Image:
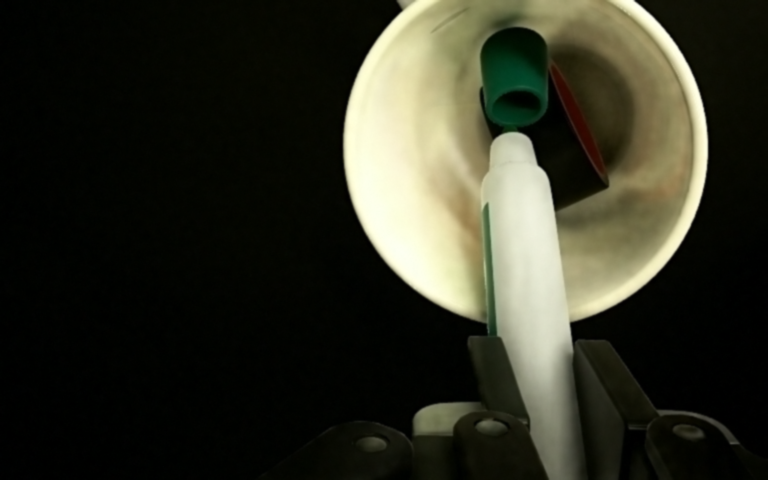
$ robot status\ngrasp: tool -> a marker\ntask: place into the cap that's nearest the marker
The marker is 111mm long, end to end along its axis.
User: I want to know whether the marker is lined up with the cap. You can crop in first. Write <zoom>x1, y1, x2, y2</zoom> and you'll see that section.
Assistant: <zoom>420, 50, 630, 260</zoom>
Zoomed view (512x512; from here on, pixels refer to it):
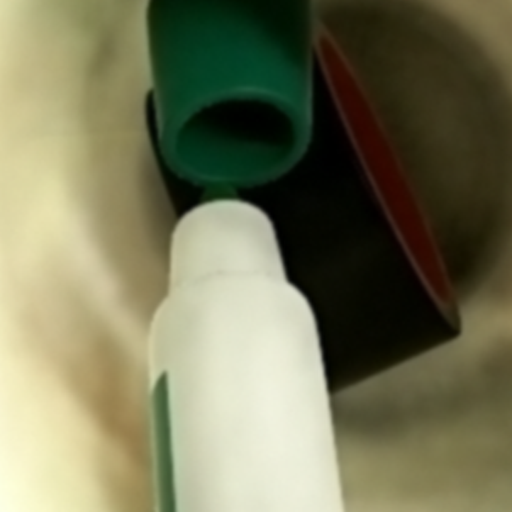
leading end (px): (218, 191)
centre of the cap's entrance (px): (235, 142)
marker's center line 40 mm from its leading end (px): (244, 464)
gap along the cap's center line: 3.8 mm
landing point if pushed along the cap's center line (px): (218, 166)
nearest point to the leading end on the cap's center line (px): (235, 167)

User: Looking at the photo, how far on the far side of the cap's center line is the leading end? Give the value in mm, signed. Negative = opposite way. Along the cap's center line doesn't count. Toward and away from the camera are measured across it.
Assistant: 3.9

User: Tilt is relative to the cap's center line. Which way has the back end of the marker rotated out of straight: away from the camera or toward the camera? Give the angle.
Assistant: Toward the camera, 5°

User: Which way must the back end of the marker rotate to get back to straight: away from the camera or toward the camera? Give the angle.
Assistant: Away from the camera, 5°
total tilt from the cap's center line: 6 degrees
